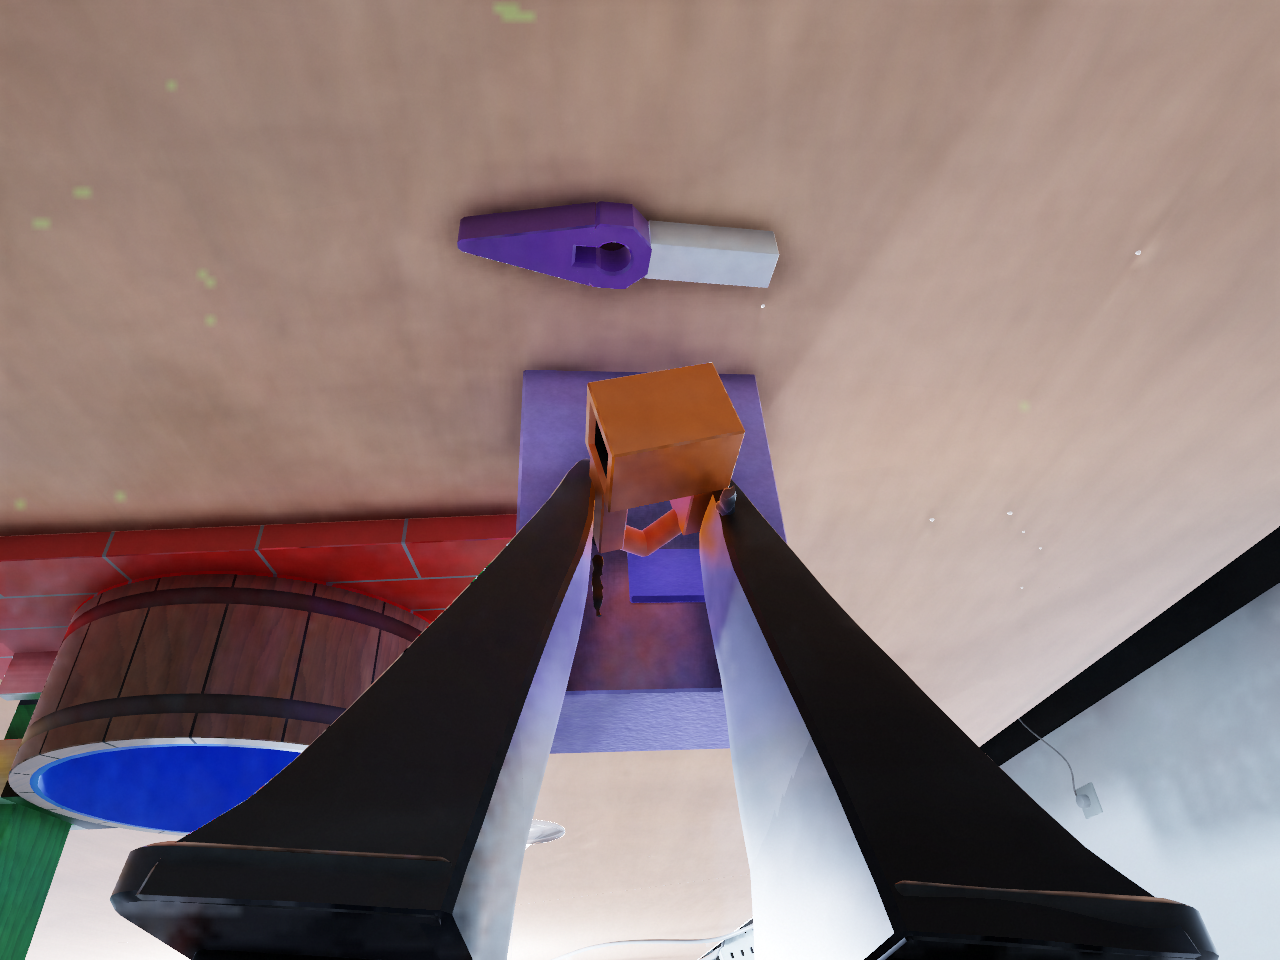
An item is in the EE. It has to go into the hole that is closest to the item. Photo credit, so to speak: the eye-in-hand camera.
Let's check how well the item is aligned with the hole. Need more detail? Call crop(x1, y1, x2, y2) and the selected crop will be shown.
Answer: crop(440, 380, 770, 710)
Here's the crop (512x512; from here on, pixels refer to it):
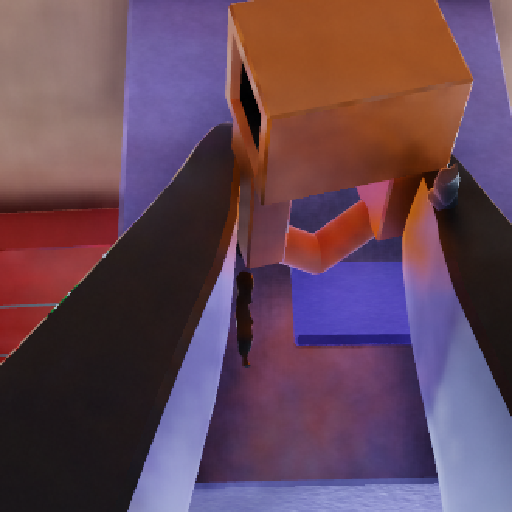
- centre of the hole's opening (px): (386, 302)
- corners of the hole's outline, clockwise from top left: (290, 262), (472, 261), (484, 343), (294, 345)
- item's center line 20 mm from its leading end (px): (329, 165)
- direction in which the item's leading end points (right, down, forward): [-0.08, 0.58, 0.81]
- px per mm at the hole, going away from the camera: 7.2
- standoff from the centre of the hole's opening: 4.3 mm
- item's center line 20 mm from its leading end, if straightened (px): (331, 165)
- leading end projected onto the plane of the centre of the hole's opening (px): (311, 281)
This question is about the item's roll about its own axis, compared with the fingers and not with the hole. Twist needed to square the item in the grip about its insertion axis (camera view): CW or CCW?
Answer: CW
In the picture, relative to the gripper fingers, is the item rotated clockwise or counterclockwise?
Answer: It's rotated counterclockwise.
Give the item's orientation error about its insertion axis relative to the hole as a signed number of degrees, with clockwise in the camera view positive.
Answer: -14°
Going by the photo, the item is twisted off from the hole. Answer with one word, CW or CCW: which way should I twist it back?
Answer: CW
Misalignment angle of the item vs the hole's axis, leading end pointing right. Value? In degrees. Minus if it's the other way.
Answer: 0
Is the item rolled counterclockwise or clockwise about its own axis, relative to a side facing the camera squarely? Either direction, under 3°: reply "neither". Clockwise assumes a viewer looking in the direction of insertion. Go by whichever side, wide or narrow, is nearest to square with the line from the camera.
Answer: counterclockwise
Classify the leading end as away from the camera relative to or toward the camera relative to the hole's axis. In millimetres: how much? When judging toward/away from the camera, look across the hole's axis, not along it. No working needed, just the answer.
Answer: 0.5 mm away
